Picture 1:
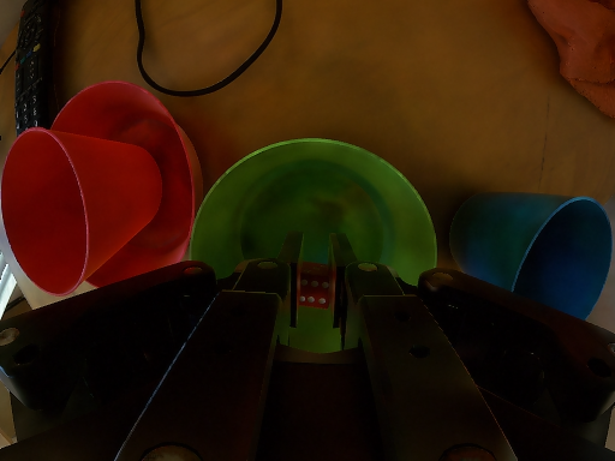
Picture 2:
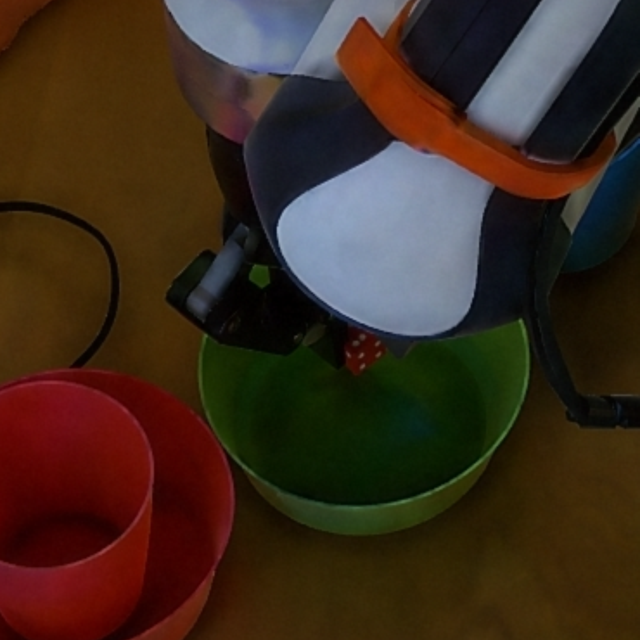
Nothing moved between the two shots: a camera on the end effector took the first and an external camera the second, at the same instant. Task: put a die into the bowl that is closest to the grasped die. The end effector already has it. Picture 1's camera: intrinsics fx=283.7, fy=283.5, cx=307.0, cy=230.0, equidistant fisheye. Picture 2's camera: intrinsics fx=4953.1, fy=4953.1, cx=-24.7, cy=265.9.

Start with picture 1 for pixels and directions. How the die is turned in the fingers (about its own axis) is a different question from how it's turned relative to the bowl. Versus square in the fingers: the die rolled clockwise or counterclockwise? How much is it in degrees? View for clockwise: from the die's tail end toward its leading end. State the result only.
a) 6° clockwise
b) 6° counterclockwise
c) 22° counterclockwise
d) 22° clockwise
a

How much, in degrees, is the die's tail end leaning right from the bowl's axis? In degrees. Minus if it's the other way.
0

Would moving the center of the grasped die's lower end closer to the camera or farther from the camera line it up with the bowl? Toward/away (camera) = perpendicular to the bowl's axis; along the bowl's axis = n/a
farther

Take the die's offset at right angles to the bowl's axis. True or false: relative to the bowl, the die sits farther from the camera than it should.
False
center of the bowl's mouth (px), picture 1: (312, 273)
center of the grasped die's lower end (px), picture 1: (312, 277)
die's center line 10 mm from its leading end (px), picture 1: (312, 287)
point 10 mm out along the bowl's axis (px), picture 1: (311, 283)
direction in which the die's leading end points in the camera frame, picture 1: [0.04, -0.25, 0.97]
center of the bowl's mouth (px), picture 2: (363, 364)
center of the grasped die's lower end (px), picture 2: (359, 352)
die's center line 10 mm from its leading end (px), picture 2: (357, 338)
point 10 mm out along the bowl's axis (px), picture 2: (361, 350)
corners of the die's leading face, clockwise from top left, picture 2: (331, 351), (363, 327), (388, 352), (356, 377)
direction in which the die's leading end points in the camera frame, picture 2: [0.14, 0.52, 0.84]
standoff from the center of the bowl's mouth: 7 mm
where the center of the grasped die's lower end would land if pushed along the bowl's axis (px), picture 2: (361, 361)
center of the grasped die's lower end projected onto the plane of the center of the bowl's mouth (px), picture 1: (312, 271)

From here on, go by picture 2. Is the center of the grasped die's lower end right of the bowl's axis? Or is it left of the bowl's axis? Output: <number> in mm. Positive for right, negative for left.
-1
